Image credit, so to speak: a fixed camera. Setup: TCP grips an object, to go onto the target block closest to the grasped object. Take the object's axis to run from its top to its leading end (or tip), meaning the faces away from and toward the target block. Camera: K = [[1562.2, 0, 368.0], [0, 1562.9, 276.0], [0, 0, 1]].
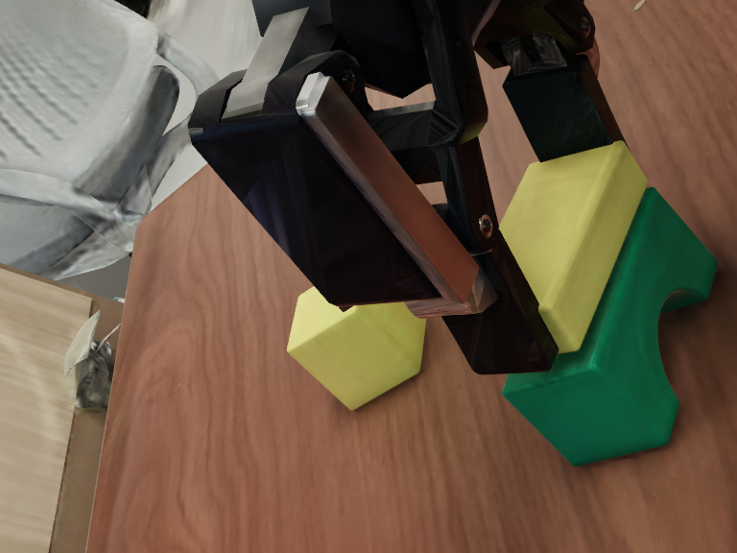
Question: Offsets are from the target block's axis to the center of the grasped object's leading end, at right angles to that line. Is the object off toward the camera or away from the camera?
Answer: away from the camera
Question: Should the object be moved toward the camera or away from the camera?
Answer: toward the camera
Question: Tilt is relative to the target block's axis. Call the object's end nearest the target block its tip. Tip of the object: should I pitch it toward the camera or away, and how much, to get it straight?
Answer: Toward, 3°
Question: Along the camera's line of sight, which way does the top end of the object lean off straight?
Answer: Toward the camera
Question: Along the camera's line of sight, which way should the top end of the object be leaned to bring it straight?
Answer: Away from the camera
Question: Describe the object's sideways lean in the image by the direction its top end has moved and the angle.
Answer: Right, 8°
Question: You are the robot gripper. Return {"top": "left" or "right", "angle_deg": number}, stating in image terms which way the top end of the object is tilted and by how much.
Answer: {"top": "right", "angle_deg": 8}
